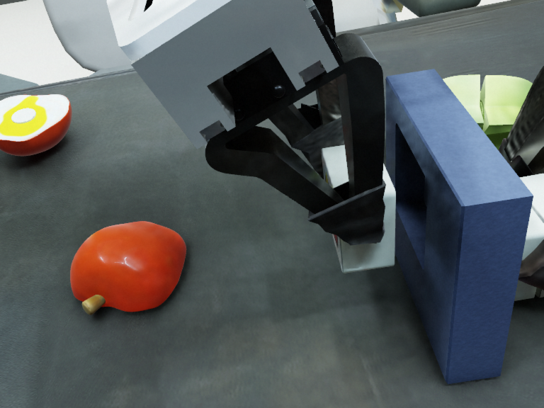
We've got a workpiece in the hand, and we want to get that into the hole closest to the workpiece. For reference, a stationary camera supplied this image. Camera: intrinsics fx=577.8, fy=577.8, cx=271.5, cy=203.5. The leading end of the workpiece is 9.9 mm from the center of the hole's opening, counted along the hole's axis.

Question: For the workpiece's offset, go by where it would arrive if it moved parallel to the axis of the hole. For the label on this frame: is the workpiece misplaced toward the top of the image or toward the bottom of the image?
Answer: Bottom
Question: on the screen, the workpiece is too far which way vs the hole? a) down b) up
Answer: a
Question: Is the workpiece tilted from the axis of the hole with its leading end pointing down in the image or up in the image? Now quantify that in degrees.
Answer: 0.8° down
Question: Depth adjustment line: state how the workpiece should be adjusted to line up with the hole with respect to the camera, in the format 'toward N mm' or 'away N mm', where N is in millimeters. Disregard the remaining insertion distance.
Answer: toward 2.7 mm
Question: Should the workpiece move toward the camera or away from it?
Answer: toward
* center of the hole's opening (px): (409, 195)
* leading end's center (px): (383, 202)
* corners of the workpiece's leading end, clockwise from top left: (373, 138), (396, 189), (395, 268), (373, 212)
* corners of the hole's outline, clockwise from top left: (395, 121), (428, 180), (423, 272), (395, 206)
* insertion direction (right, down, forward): [0.99, -0.15, 0.00]
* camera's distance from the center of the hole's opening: 23.4 cm
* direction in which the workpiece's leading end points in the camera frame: [0.99, -0.14, 0.00]
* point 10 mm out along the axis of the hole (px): (384, 199)
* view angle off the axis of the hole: 76.7°
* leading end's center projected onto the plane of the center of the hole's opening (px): (408, 198)
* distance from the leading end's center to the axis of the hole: 3.0 mm
